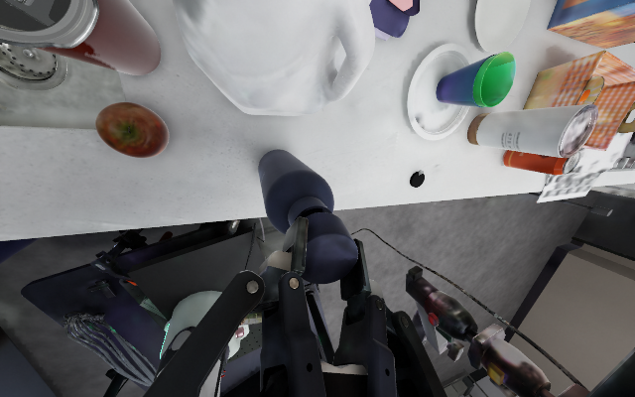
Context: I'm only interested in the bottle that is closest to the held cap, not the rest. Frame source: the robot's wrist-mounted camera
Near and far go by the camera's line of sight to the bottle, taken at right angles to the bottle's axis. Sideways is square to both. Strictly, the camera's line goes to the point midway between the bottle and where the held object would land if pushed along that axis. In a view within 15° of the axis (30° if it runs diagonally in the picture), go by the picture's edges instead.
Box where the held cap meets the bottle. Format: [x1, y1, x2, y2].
[270, 180, 370, 280]
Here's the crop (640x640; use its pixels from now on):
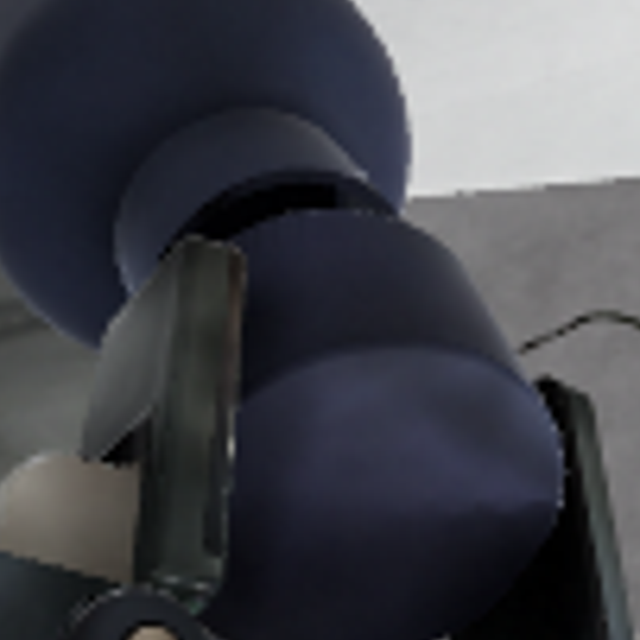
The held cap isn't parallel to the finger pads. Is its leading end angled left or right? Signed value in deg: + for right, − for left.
0
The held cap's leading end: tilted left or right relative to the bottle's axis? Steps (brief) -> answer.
Leading end at (317, 359)
20 mm back along its center line: (352, 469)
If it were straight, that would be at (379, 459)
The difference has a component of 28.5 px left
At about 9.45 px/mm, that's 28.5 / 9.45 = 3.0 mm
Its tail end leans asin(3.0 / 20) = 9° that way, so its leading end points right
So: Right
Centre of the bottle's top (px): (285, 297)
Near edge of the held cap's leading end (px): (236, 228)
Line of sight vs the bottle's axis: 35°
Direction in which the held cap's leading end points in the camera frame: [-0.18, -0.41, 0.90]
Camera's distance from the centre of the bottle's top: 15.6 cm
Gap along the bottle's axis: 12.3 mm
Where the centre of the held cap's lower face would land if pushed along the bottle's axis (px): (286, 308)
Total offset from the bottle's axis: 1.8 mm
